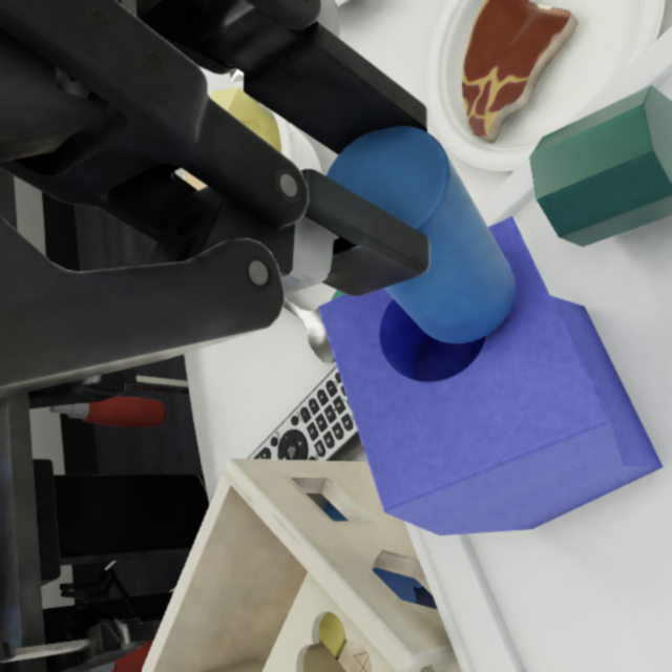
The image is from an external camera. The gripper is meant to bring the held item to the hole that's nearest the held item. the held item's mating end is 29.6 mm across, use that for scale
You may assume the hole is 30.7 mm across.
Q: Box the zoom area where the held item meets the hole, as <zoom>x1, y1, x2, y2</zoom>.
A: <zoom>300, 120, 590, 410</zoom>
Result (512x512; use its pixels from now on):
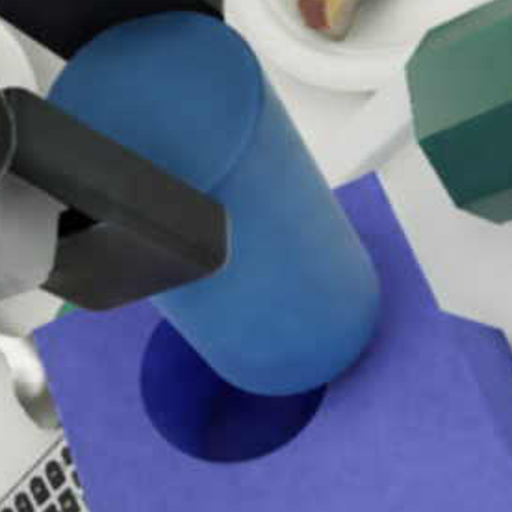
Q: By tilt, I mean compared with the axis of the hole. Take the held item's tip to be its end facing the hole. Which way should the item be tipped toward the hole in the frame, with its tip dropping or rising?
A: rising
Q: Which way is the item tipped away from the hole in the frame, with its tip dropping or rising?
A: dropping
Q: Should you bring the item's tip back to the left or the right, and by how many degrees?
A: The left, 3°
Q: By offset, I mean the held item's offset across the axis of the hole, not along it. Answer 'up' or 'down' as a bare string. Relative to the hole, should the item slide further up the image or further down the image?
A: down
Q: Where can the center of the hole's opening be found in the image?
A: (232, 369)
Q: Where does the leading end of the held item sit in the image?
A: (286, 308)
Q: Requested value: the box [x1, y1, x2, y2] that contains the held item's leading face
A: [197, 222, 380, 397]
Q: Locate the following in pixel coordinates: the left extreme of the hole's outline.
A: (139, 381)
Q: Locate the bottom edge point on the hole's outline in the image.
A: (237, 462)
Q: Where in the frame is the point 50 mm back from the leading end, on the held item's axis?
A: (174, 152)
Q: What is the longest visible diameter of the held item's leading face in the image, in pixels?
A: 191 px
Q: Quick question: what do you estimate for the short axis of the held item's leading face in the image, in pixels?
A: 166 px
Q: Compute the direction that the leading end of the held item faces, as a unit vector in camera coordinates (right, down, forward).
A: [0.41, 0.35, 0.84]
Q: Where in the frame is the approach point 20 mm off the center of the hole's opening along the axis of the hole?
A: (197, 323)
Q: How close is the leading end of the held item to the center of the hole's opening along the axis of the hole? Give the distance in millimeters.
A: 1.6 mm
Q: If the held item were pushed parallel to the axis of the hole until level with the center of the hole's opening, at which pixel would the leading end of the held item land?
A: (289, 311)
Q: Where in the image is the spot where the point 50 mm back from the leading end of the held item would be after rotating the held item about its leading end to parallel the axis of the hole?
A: (195, 159)
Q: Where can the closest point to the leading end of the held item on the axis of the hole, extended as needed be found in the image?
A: (230, 365)
